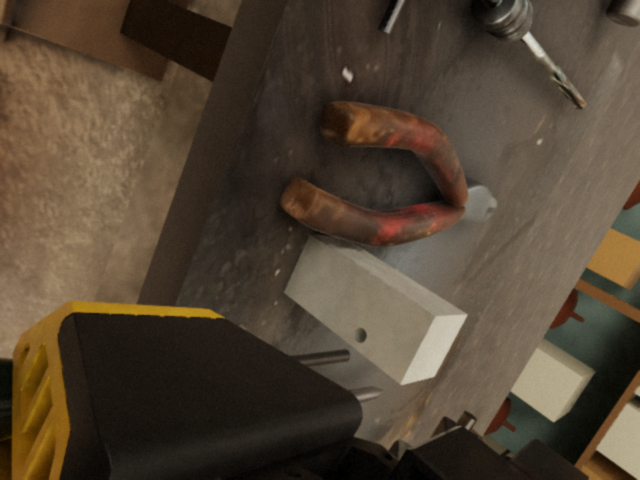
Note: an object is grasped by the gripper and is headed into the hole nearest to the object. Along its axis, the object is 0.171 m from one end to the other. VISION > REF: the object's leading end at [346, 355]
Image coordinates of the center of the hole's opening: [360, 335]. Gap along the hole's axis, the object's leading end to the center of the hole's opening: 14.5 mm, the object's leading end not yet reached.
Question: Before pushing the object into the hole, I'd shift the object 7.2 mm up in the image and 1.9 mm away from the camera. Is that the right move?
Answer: Yes. It's already straight, so go ahead.
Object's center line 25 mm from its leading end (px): [304, 359]
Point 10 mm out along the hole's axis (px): [346, 336]
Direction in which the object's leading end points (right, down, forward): [0.62, 0.12, 0.78]
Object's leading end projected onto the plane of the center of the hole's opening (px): [366, 352]
